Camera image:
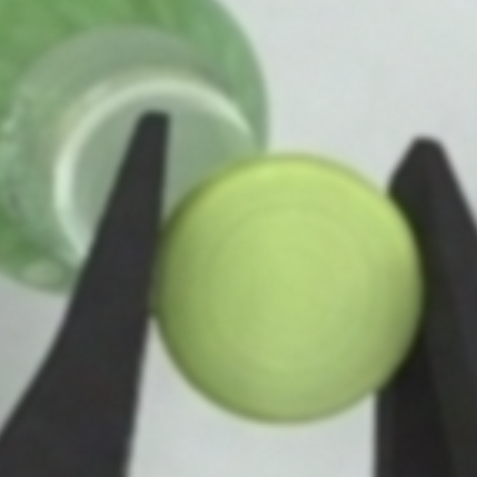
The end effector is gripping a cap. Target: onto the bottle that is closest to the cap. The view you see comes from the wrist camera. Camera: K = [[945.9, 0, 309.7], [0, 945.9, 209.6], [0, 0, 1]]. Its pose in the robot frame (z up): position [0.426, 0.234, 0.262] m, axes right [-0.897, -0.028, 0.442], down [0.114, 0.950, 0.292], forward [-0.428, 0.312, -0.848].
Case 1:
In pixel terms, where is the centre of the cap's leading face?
(278, 281)

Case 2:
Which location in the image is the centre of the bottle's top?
(185, 206)

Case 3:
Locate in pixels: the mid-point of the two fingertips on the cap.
(287, 144)

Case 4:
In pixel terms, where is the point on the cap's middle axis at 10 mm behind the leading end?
(289, 289)

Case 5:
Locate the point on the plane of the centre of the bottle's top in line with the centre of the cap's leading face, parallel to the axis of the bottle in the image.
(220, 231)

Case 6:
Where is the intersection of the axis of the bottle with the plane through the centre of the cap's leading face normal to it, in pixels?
(240, 254)

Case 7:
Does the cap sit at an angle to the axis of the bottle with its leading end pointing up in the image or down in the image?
Down

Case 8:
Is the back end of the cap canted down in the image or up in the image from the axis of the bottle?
Up

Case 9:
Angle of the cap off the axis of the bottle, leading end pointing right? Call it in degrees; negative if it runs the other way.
17

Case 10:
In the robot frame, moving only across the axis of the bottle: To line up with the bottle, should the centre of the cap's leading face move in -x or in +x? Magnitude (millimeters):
+x, 4.9 mm

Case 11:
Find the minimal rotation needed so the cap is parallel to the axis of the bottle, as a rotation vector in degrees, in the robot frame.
[-18, -17, 0]

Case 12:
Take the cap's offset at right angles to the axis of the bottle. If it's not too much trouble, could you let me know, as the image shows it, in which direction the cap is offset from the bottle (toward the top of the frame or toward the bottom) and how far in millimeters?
Toward the bottom of the frame, 4.3 mm
